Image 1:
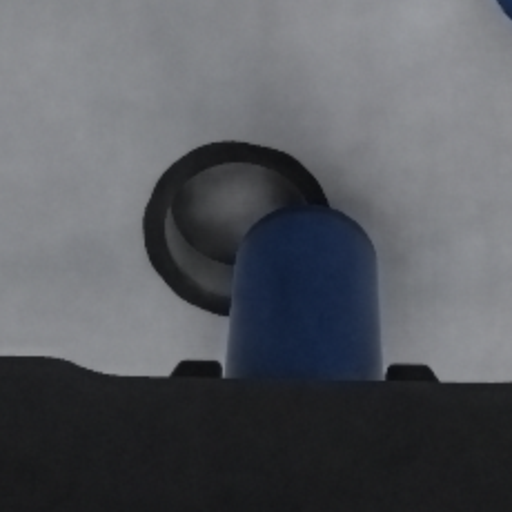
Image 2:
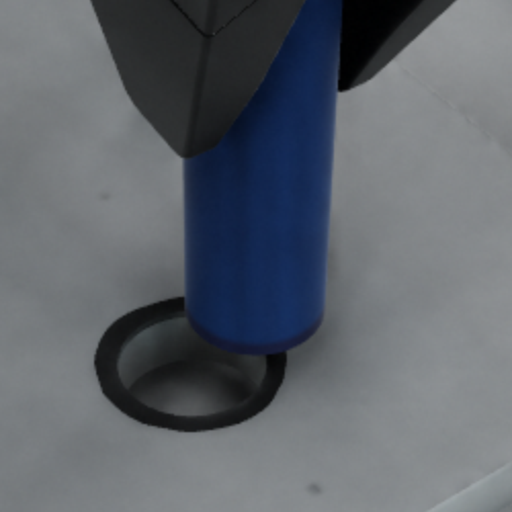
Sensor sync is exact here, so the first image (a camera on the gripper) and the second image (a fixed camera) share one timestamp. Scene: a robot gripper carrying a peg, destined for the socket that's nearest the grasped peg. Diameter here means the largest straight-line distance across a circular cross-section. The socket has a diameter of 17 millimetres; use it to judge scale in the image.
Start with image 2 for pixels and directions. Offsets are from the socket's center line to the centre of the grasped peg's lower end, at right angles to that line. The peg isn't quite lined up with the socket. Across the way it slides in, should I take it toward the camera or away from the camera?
toward

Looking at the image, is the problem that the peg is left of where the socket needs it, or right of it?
It's right of it.

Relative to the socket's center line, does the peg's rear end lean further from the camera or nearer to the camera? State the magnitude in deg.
1° nearer

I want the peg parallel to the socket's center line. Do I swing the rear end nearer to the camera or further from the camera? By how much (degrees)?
1° further
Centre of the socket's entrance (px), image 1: [239, 231]
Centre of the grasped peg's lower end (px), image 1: [306, 266]
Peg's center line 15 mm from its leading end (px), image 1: [304, 334]
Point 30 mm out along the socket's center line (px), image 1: [226, 365]
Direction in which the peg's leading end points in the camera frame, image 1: [-0.02, -0.30, 0.95]
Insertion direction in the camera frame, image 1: [-0.02, -0.29, 0.96]
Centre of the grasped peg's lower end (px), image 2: [255, 308]
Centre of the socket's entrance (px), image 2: [192, 362]
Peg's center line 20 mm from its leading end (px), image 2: [257, 175]
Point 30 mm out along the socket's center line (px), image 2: [187, 159]
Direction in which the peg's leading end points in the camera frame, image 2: [-0.08, 0.68, 0.72]
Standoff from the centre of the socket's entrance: 5.3 mm
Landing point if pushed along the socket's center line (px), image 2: [254, 342]
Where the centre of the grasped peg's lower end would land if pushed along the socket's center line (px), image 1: [307, 245]

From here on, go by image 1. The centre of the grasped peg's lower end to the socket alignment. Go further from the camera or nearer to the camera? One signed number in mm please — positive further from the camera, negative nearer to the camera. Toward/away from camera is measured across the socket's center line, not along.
-1.3

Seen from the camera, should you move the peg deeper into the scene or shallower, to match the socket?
Shallower

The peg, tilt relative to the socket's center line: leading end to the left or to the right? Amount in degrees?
0°
